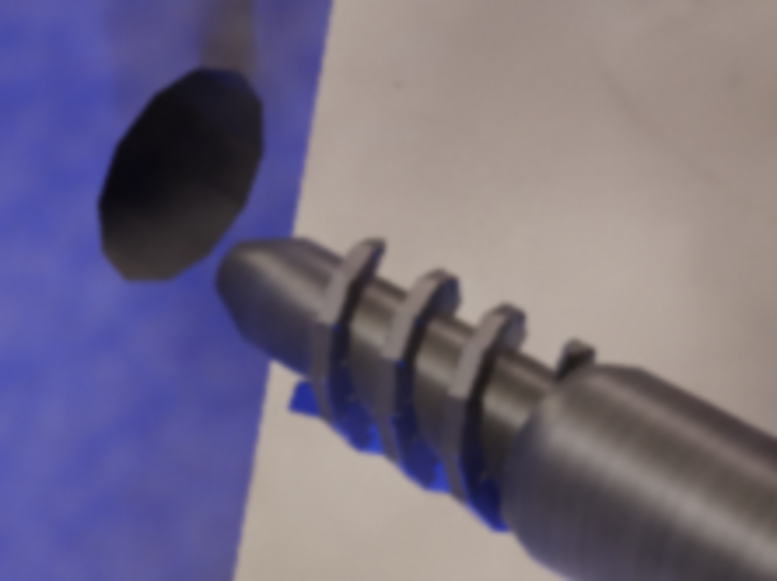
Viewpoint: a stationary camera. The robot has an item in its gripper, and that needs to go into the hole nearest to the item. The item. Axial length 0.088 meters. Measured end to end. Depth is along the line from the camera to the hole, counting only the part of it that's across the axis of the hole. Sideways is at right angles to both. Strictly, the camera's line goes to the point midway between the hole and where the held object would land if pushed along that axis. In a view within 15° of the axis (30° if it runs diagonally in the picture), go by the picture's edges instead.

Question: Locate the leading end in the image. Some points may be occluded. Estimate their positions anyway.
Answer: (234, 267)

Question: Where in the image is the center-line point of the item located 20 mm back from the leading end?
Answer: (481, 405)

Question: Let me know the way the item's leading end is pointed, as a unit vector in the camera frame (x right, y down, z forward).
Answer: [-0.63, -0.36, 0.69]

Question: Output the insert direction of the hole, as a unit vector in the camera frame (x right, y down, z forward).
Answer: [-0.61, -0.35, 0.71]

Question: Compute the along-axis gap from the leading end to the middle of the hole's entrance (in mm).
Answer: 3.1

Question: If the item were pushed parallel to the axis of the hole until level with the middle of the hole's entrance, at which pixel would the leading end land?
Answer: (199, 248)

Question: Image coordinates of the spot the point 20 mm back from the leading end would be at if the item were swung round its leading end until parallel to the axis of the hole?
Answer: (476, 403)

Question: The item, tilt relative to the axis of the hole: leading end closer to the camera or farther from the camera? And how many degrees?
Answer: 2° closer

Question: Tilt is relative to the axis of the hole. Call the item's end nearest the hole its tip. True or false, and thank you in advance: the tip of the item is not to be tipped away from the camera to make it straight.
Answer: False

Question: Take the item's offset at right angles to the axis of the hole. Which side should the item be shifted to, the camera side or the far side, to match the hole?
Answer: The camera side, 5.5 mm.

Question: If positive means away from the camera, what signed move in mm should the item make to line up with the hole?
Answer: -5.5 mm
